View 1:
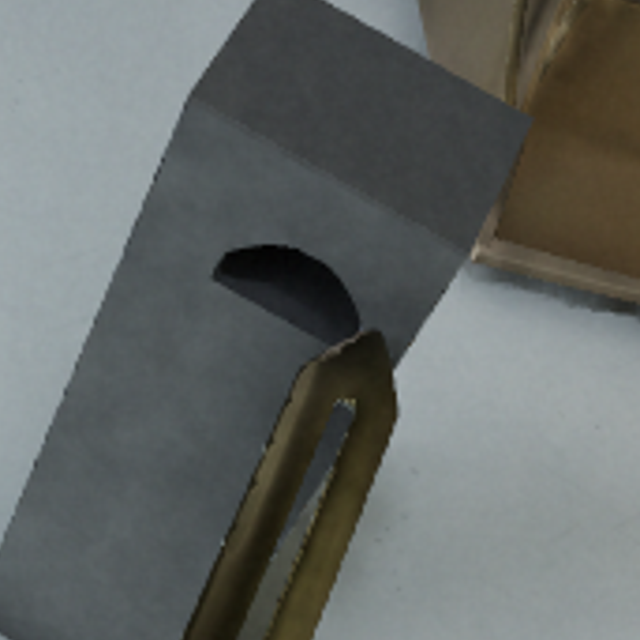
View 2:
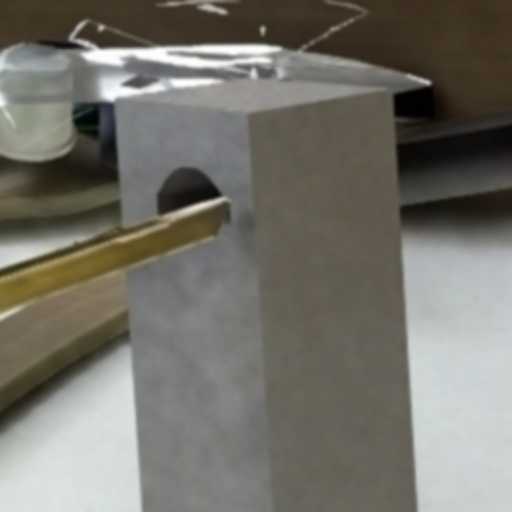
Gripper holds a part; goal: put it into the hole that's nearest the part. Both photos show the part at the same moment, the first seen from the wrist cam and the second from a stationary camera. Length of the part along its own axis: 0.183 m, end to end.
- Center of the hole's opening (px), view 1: (295, 287)
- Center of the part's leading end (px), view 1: (376, 332)
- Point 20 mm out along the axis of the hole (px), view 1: (219, 422)
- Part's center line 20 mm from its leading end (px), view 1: (305, 495)
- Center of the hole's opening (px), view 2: (191, 197)
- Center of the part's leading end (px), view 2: (227, 200)
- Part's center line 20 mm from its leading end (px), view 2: (87, 256)
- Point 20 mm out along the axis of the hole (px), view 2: (48, 228)
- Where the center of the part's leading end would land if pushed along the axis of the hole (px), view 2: (235, 198)
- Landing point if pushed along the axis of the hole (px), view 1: (379, 325)

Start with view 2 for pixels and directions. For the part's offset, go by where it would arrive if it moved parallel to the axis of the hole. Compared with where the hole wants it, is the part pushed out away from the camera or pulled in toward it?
Pulled in

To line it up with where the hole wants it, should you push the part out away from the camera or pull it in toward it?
Push out

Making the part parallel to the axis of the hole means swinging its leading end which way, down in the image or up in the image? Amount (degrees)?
Down, 7°

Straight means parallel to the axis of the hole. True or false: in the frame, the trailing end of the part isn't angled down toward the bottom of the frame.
False

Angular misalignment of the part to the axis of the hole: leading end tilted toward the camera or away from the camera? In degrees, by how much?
Away, 1°

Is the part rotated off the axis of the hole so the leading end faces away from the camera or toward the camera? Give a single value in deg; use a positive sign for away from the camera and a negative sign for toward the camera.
+1
